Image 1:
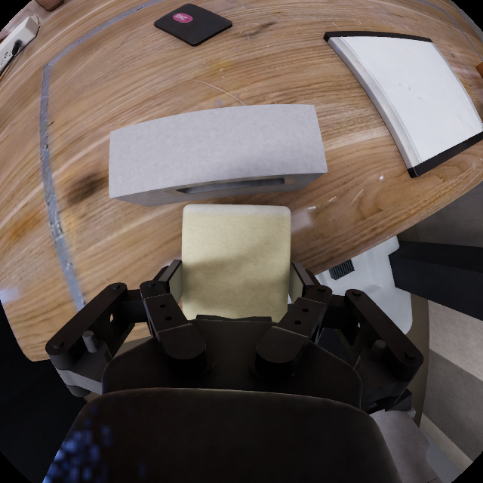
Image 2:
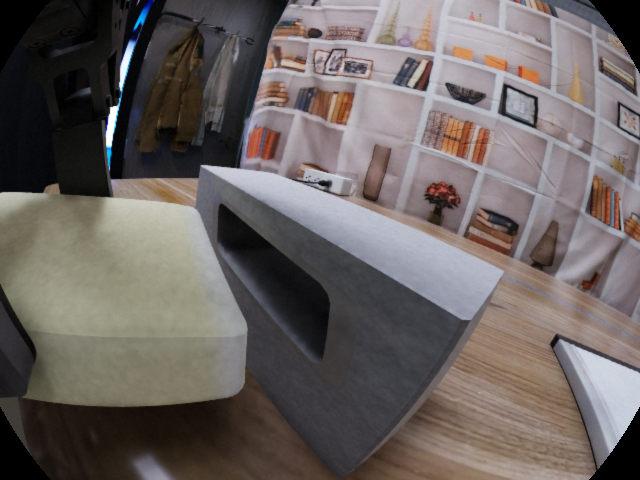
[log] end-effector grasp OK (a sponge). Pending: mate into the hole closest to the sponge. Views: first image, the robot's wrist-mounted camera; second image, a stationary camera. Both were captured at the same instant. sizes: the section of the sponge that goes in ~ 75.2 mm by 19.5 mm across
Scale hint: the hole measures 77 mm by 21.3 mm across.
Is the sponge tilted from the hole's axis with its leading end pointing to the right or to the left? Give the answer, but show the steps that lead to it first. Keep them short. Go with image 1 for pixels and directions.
Leading end at (239, 205)
50 mm back along its center line: (237, 278)
If it were straight, that would be at (246, 277)
The difference has a component of 9.2 px to the left
At about 1.44 px/mm, that's 9.2 / 1.44 = 6.4 mm
Its tail end leans asin(6.4 / 50) = 7° that way, so its leading end points to the right
=> Right

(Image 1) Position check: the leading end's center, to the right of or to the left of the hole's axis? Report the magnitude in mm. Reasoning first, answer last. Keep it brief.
Leading end at (239, 205), hole at (232, 185)
Gap along the axis ≈ 14.7 mm
Pushed straight in, it lands at (237, 185)
Its miss has a component of 4.5 px to the right
Scale that way ≈ 1.44 px/mm
Offset = 4.5 / 1.44 = 3.1 mm
=> 3.1 mm right

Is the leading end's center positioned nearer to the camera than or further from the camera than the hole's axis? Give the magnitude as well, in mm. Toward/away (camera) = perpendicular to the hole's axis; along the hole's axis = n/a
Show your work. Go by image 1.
Image 1: leading end at (239, 205), hole at (232, 185)
Image 2: leading end at (212, 270), hole at (252, 262)
Let g be the gap along the axis, d the offset away from image 1's camera, and s the offset to the right in image 1
s ≈ 3.1 mm
In image 1 it looks 14.3 mm out along the axis: 0.98 g + 0.2 d = 14.3
In image 2 it looks 1.1 mm across the axis (down is positive): 0.87 d + 0.49 s = 1.1
Solving: g = 14.7 mm, d = -0.5 mm
=> 0.5 mm nearer

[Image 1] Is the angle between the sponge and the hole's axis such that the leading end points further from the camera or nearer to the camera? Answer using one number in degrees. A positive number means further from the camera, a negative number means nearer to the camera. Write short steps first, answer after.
If it were straight, the sponge would be seen about 84° from end-on
It's seen about 79° from end-on
Its tail end leans 84 - 79 = 5° nearer to the camera, so its leading end points further from the camera
=> 5
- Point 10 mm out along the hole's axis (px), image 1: (233, 199)
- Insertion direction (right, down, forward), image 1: [-0.10, -0.99, -0.05]
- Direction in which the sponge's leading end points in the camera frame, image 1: [0.02, -1.00, 0.02]
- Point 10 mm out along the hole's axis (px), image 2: (223, 265)
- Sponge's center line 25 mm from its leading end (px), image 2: (127, 265)
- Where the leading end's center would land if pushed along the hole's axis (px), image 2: (256, 265)

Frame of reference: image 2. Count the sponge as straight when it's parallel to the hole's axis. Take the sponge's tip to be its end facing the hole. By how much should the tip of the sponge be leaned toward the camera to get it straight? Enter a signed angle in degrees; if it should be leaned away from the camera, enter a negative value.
-4°

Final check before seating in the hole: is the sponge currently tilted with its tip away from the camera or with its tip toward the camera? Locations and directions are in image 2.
It is tilted with its tip 4° toward the camera.
